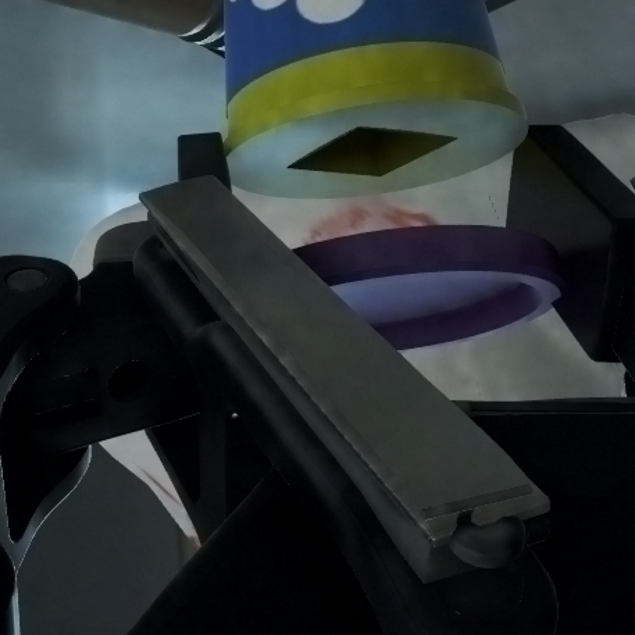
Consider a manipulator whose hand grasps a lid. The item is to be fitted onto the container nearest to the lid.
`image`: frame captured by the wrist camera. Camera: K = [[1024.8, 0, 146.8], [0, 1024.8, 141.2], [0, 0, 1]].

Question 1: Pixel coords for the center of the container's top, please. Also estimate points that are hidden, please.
[370, 155]
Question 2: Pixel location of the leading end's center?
[381, 281]
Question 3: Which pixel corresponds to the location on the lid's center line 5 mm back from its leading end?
[386, 313]
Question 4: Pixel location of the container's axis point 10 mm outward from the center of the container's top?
[379, 216]
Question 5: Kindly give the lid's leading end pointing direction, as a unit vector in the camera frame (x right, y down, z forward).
[-0.07, -0.91, 0.41]
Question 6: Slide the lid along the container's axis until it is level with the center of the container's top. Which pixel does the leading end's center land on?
[363, 157]
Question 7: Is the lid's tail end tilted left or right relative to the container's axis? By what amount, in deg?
1° right
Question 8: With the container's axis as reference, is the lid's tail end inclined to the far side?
No
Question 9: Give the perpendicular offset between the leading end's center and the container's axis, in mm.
1
